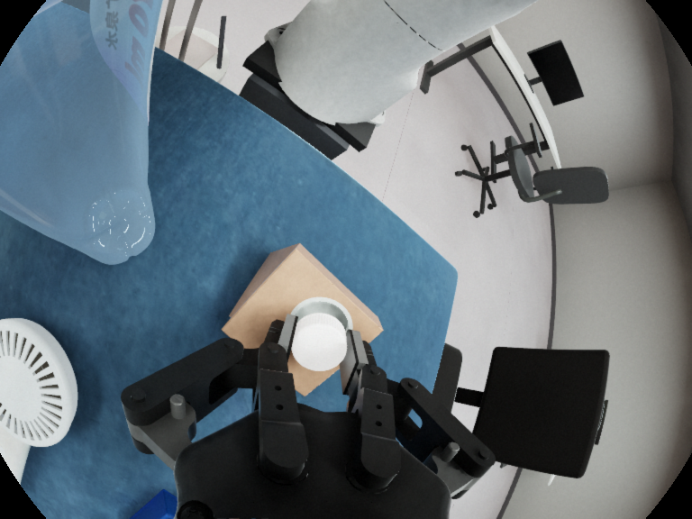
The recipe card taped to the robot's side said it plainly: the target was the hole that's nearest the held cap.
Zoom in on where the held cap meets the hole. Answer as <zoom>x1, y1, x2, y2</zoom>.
<zoom>280, 270, 390, 380</zoom>
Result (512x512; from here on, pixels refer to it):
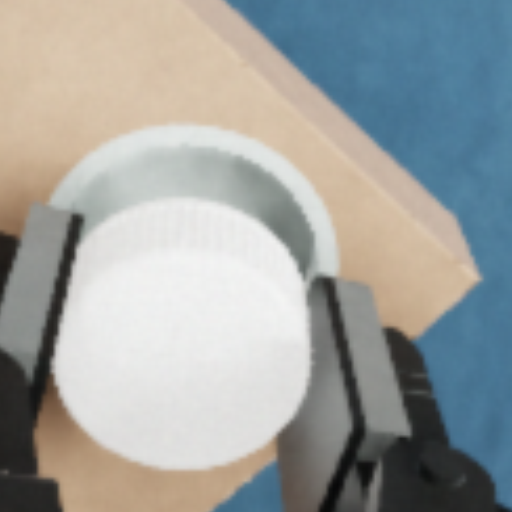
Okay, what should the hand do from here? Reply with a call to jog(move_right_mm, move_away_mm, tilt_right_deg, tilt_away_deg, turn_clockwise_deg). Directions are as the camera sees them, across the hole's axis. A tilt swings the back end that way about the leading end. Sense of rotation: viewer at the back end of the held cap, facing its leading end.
jog(0.1, 1.7, -1, 1, 0)
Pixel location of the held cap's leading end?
[182, 311]
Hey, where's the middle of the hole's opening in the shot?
[186, 266]
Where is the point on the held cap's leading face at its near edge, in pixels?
[190, 197]
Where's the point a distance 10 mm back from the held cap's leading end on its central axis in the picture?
[181, 348]
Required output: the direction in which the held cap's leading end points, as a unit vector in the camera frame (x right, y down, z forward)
[-0.08, -0.19, 0.98]
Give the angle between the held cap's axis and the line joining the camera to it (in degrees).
27
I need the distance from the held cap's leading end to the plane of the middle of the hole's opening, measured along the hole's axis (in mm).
17.0
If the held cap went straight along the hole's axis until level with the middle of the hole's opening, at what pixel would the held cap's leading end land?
[186, 255]
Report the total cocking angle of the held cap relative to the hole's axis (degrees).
2
